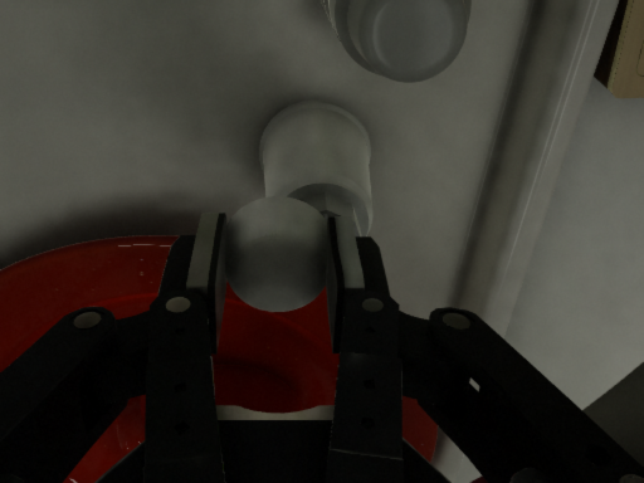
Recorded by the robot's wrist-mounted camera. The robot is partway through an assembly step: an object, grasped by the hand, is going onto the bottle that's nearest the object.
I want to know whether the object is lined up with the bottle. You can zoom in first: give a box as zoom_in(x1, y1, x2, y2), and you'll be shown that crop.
zoom_in(110, 20, 420, 330)
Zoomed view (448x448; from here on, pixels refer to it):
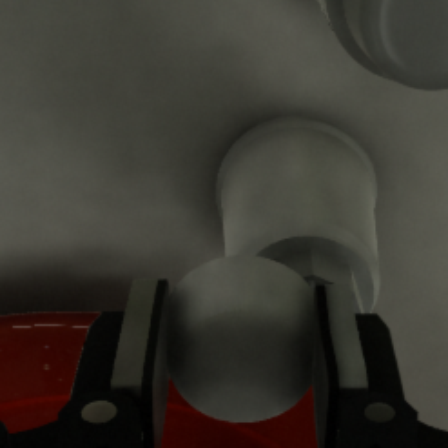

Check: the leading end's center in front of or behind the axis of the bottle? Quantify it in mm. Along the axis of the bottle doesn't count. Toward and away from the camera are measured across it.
In front, 10.6 mm

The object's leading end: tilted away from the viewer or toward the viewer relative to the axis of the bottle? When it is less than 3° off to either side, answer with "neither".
neither

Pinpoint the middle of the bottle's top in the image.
(307, 325)

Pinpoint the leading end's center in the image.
(243, 325)

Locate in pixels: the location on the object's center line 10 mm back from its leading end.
(243, 353)

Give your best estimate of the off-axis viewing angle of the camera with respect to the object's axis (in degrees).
33°

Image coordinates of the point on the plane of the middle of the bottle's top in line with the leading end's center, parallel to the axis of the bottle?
(244, 287)

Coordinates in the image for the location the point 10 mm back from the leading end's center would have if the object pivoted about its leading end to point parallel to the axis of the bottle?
(242, 354)

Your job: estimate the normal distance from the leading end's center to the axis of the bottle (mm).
17.2 mm
